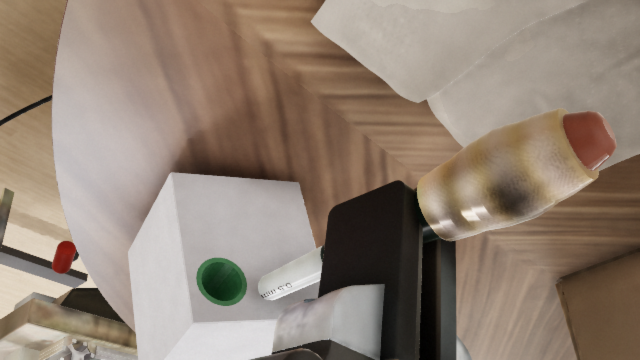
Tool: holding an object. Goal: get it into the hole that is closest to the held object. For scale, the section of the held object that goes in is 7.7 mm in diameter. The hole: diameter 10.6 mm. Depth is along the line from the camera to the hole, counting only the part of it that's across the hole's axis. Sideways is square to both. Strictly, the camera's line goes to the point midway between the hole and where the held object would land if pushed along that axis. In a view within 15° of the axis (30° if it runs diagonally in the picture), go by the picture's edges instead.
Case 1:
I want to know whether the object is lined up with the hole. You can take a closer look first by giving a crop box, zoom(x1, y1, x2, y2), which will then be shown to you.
zoom(150, 150, 360, 360)
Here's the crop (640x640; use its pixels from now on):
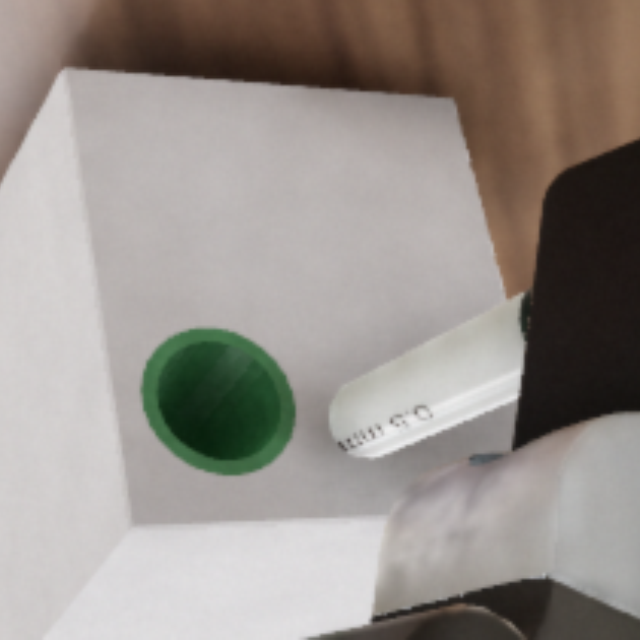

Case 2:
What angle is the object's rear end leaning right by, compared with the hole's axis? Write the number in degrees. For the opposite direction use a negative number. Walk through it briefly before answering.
Leading end at x=348, y=427
10 mm back along its center line: x=432, y=387
If it were straight, that would be at x=398, y=371
The difference has a component of 36.5 px right
At about 12.6 px/mm, that's 36.5 / 12.6 = 2.9 mm
Its rear end leans asin(2.9 / 10) = 17° that way, so its leading end points left
Final answer: 17

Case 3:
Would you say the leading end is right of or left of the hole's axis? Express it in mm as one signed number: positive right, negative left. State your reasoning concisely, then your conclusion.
Leading end at x=348, y=427, hole at x=219, y=400
Gap along the axis ≈ 1.7 mm
Pushed straight in, it lands at x=340, y=435
Its miss has a component of 115.2 px right
Scale that way ≈ 12.16 px/mm
Offset = 115.2 / 12.16 = 9.5 mm
Final answer: 9.5

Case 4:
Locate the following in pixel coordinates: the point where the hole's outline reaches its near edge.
x=181, y=442

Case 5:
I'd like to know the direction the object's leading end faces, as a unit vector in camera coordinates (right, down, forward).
[-0.71, 0.41, 0.57]
